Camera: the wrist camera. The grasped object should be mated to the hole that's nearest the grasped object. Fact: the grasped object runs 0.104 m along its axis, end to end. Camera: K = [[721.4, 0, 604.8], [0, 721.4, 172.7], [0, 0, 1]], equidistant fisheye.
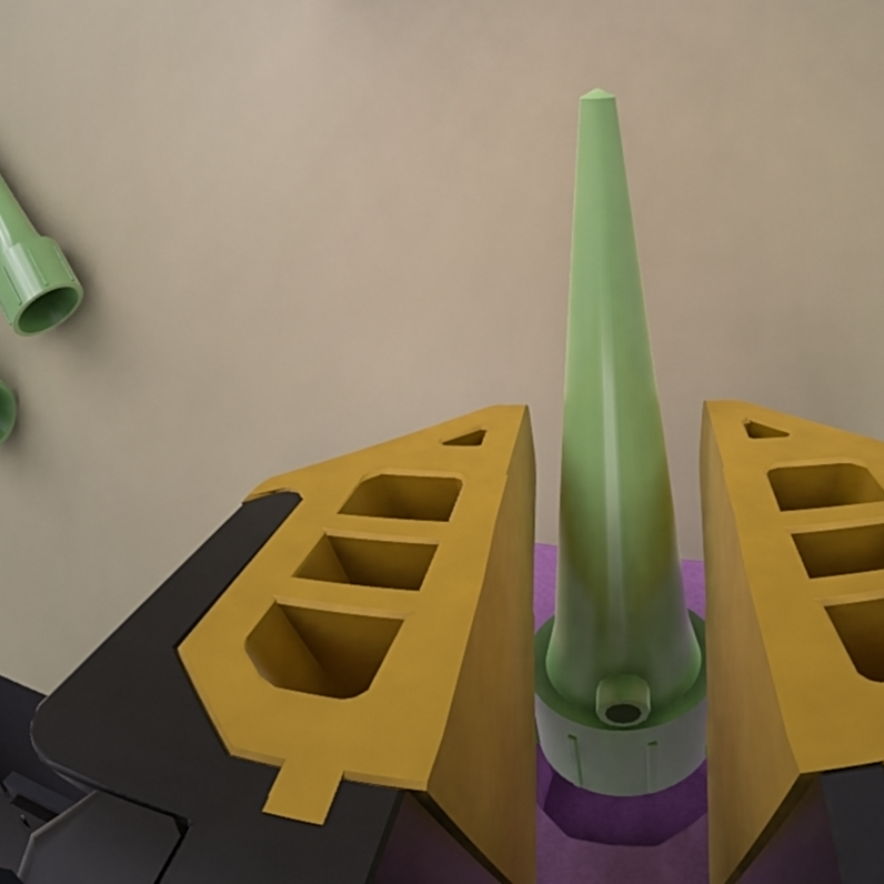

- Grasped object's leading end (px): (626, 726)
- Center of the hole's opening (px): (625, 758)
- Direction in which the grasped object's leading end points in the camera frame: [0.04, 0.98, 0.19]
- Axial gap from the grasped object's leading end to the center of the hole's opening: 0.0086 m
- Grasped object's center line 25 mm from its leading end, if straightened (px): (622, 654)
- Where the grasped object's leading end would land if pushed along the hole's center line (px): (627, 746)
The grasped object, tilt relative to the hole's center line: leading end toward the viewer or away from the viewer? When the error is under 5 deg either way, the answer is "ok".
Toward
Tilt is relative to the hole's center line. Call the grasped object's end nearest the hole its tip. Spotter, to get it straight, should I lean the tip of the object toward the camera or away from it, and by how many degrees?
Away from the camera, 8°
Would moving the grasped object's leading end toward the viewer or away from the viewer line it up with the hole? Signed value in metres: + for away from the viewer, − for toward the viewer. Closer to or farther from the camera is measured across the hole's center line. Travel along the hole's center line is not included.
-0.0027
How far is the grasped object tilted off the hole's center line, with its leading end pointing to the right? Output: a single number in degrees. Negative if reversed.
-1
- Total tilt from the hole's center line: 8 deg
